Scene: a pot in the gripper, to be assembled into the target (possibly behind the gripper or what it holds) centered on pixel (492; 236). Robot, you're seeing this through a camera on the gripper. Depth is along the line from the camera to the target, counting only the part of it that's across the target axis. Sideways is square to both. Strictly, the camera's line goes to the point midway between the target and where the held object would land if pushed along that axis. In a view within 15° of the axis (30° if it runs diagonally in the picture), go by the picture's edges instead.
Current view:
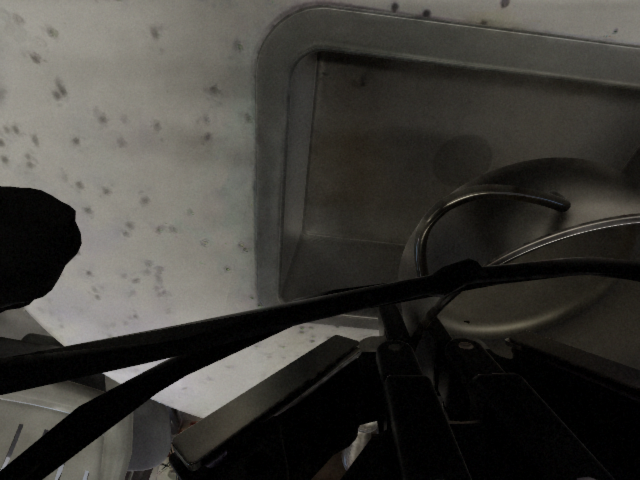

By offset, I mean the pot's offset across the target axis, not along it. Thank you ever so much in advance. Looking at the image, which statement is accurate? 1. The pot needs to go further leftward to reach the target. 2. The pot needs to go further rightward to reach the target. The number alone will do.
1

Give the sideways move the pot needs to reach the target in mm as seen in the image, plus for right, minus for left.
-2.8 mm

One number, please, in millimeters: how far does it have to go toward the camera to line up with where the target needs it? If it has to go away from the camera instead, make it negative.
+8.3 mm

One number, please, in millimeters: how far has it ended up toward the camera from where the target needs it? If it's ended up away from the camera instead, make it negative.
-8.3 mm

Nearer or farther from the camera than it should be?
farther

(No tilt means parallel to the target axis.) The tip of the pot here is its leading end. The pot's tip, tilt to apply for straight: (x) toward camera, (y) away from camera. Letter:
x

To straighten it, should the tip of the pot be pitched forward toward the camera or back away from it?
The tip should be pitched forward toward the camera.

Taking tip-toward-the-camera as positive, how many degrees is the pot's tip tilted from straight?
-2 degrees

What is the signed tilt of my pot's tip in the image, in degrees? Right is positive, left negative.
-4°

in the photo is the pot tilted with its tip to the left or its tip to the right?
left
